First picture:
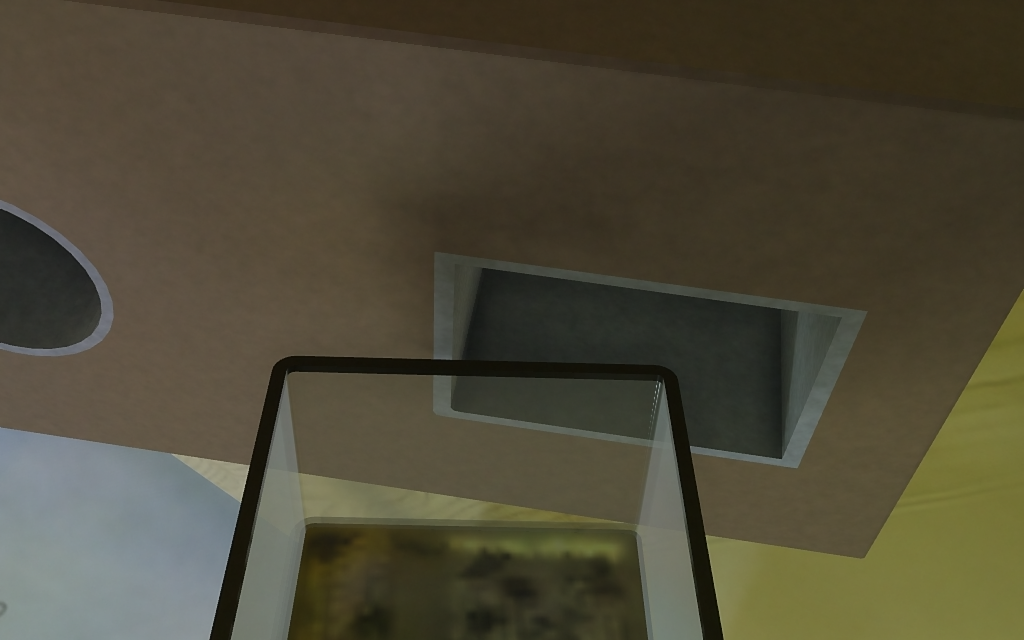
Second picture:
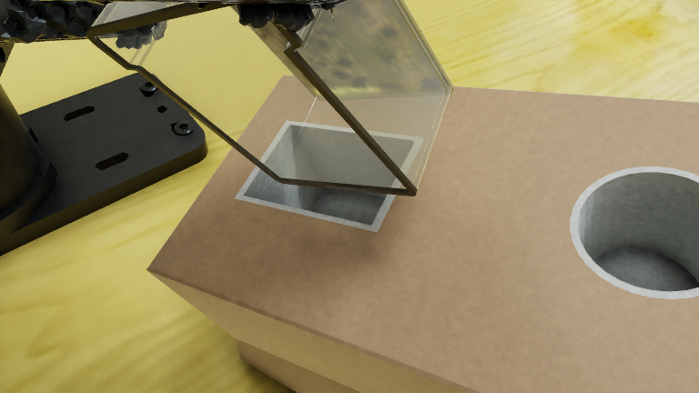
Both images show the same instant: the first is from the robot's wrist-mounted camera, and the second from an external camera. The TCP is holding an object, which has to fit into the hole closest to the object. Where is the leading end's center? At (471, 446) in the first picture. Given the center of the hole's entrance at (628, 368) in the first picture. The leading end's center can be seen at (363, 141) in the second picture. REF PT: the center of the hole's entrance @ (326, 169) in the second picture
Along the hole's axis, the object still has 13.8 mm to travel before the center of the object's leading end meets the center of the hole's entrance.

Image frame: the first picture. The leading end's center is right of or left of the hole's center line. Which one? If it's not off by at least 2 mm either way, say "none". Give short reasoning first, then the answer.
Leading end at (471, 446), hole at (628, 368)
Gap along the axis ≈ 13.8 mm
Pushed straight in, it lands at (491, 352)
Its miss has a component of 138.0 px left
Scale that way ≈ 8.32 px/mm
Offset = 138.0 / 8.32 = 16.6 mm
Answer: left

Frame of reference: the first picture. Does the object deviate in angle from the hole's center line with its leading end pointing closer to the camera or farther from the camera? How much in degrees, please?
10 degrees farther

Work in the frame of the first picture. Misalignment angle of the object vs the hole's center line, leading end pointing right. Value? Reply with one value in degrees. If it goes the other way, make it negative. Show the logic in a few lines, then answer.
Leading end at (471, 446)
20 mm back along its center line: (467, 594)
If it were straight, that would be at (437, 609)
The difference has a component of 28.5 px right
At about 9.94 px/mm, that's 28.5 / 9.94 = 2.9 mm
Its rear end leans asin(2.9 / 20) = 8° that way, so its leading end points left
Answer: -8

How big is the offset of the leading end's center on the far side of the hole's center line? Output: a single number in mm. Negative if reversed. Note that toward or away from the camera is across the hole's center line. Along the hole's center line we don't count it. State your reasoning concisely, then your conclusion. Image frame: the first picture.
The first picture: leading end at (471, 446), hole at (628, 368)
The second picture: leading end at (363, 141), hole at (326, 169)
Let g be the gap along the axis, d the offset away from the first picture's camera, and s the offset to the right in the first picture
s ≈ -16.6 mm
In the first picture it looks 10.7 mm out along the axis: 0.79 g + 0.62 d + 0.05 s = 10.7
In the second picture it looks 11.2 mm across the axis (right is positive): 0.78 d - 0.63 s = 11.2
Solving: g = 13.8 mm, d = 1.0 mm
Answer: 1.0
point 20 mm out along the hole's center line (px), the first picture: (613, 512)
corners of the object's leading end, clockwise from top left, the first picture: (275, 351), (670, 361), (640, 528), (297, 521)
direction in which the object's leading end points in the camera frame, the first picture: [-0.01, -0.65, 0.76]
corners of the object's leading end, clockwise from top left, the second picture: (319, 98), (457, 91), (421, 198), (281, 184)
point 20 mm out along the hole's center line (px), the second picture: (297, 119)
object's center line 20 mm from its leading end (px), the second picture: (317, 90)
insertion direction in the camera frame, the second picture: [0.32, 0.59, 0.74]
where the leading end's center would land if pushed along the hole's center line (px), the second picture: (379, 176)
